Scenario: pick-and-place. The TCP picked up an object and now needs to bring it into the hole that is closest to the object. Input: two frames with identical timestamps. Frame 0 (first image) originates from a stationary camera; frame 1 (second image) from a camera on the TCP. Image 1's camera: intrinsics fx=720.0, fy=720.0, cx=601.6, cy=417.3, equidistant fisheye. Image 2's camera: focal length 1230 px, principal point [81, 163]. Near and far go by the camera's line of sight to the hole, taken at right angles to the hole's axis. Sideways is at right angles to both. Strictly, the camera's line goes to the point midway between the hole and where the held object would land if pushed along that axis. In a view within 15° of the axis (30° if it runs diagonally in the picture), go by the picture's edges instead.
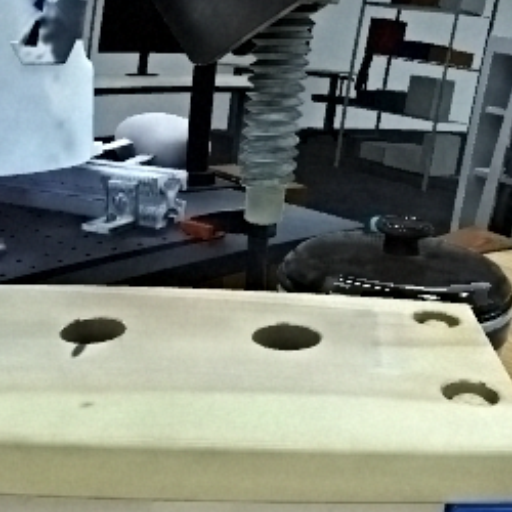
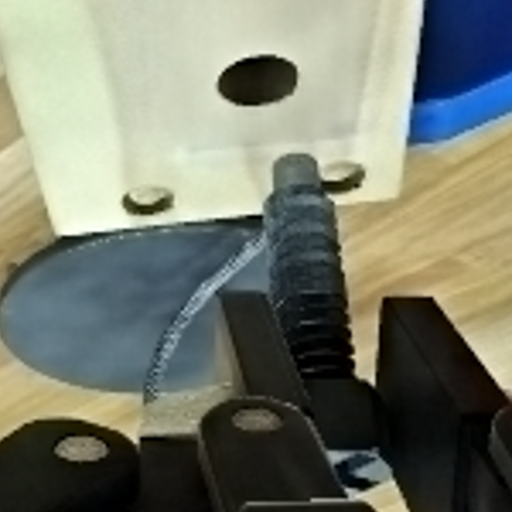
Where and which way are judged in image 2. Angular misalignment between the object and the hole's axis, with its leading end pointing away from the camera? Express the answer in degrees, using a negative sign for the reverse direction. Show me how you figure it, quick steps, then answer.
Leading end at [294, 164]
30 mm back along its center line: [312, 332]
If it were straight, that would be at [323, 333]
The difference has a component of 1.8 px toward the camera
At about 3.12 px/mm, that's 1.8 / 3.12 = 0.6 mm
Its back end leans asin(0.6 / 30) = 1° that way, so its leading end points away from the camera
Answer: 1
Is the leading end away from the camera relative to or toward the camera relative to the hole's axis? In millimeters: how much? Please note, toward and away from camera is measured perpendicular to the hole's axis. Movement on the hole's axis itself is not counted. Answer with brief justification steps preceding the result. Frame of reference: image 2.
Image 2: leading end at [294, 164], hole at [258, 82]
Image 1: leading end at [263, 219], hole at [286, 335]
Let g be the gap along the axis, d the offset away from image 2's camera, and s the offset to the right in image 2
s ≈ 3.6 mm
In image 2 it looks 13.8 mm out along the axis: 0.79 g + 0.62 d - 0.01 s = 13.8
In image 1 it looks -6.1 mm across the axis (right is positive): 1.0 d - 0.07 s = -6.1
Solving: g = 22.1 mm, d = -5.8 mm
Answer: 5.8 mm toward
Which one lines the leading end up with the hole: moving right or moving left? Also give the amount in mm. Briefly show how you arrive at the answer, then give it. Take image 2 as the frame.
Leading end at [294, 164], hole at [258, 82]
Gap along the axis ≈ 22.2 mm
Pushed straight in, it lands at [275, 57]
Its miss has a component of 21.2 px right
Scale that way ≈ 5.9 px/mm
Offset = 21.2 / 5.9 = 3.6 mm
Answer: 3.6 mm left
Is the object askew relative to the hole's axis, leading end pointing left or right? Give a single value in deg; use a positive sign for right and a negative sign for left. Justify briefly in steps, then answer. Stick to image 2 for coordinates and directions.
Leading end at [294, 164]
30 mm back along its center line: [312, 332]
If it were straight, that would be at [323, 333]
The difference has a component of 10.9 px left
At about 7.0 px/mm, that's 10.9 / 7.0 = 1.6 mm
Its back end leans asin(1.6 / 30) = 3° that way, so its leading end points right
Answer: 3
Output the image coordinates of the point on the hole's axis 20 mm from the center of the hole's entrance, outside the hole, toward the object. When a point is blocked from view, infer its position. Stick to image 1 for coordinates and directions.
[293, 236]
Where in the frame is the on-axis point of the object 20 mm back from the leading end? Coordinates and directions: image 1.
[272, 115]
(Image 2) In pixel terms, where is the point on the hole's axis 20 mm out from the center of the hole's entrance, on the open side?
[273, 177]
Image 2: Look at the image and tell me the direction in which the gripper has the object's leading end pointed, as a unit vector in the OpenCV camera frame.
[0.01, -0.81, 0.58]
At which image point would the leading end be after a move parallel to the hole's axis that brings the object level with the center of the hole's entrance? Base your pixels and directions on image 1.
[257, 328]
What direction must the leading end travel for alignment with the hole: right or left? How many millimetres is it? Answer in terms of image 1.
6.1 mm right
